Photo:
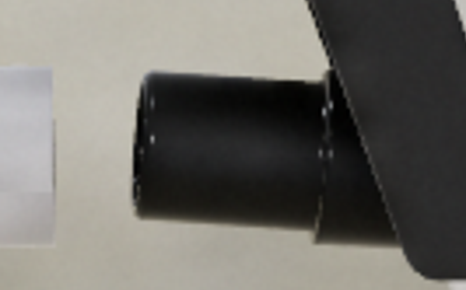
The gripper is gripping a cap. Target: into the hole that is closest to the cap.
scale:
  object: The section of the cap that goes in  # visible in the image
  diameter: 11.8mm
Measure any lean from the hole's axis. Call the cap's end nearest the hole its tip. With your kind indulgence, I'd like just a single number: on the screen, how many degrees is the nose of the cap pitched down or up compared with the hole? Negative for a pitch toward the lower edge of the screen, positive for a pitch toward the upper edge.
+5°

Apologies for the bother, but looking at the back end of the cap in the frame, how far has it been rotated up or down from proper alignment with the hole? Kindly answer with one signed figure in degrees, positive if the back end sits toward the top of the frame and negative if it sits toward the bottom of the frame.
-5°

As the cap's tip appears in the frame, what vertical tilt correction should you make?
Tip tilted down

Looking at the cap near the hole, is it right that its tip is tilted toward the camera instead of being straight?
Yes

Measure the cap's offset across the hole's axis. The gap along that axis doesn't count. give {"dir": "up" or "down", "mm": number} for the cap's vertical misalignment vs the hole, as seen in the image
{"dir": "up", "mm": 0.7}

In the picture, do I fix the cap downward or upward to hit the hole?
Fix it downward in the picture.

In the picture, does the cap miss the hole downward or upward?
It misses upward in the picture.
